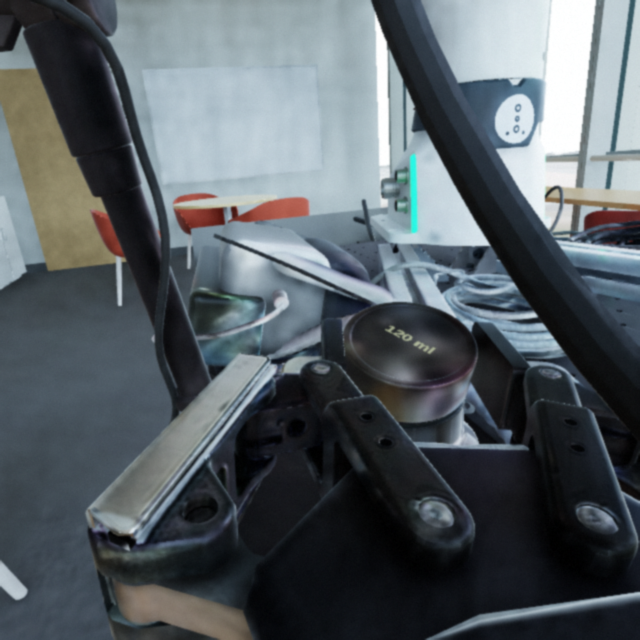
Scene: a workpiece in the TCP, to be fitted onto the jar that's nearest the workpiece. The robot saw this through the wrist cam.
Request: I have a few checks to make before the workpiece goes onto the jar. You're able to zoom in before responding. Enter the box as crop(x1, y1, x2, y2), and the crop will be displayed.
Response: crop(290, 260, 490, 460)
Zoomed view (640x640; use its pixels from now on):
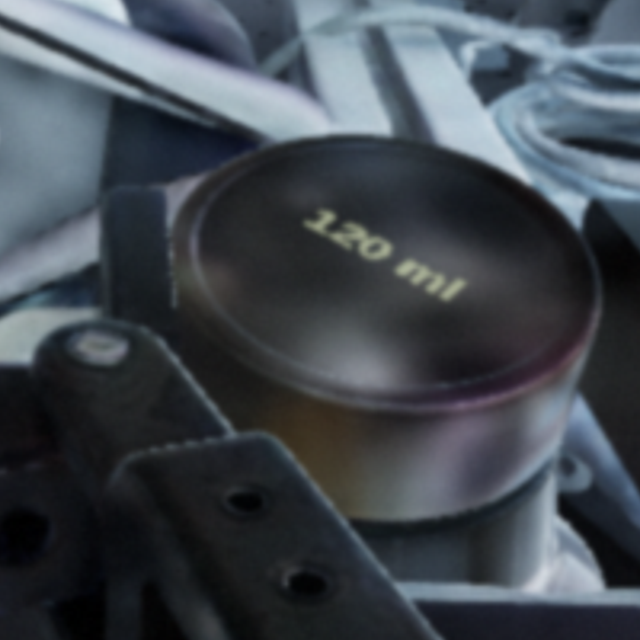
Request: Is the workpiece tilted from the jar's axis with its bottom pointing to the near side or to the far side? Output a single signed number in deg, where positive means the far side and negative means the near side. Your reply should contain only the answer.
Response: 15.2
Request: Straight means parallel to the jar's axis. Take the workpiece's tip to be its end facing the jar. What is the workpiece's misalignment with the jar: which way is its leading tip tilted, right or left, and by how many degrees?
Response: Left, 8.4 degrees
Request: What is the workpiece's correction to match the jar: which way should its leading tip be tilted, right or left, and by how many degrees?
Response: Right, 8.4 degrees
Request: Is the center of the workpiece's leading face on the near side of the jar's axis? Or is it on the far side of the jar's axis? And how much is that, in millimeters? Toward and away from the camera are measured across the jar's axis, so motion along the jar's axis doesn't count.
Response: near side, 1 mm
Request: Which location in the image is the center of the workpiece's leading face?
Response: [362, 362]
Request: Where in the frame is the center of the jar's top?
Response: [360, 426]
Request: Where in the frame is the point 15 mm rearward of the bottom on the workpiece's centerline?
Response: [381, 262]
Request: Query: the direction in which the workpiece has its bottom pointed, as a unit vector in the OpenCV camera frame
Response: [-0.03, 0.81, 0.58]
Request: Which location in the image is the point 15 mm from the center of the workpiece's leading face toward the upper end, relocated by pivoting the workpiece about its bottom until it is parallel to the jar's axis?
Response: [361, 244]
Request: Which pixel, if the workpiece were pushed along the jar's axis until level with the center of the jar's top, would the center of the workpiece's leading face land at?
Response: [363, 429]
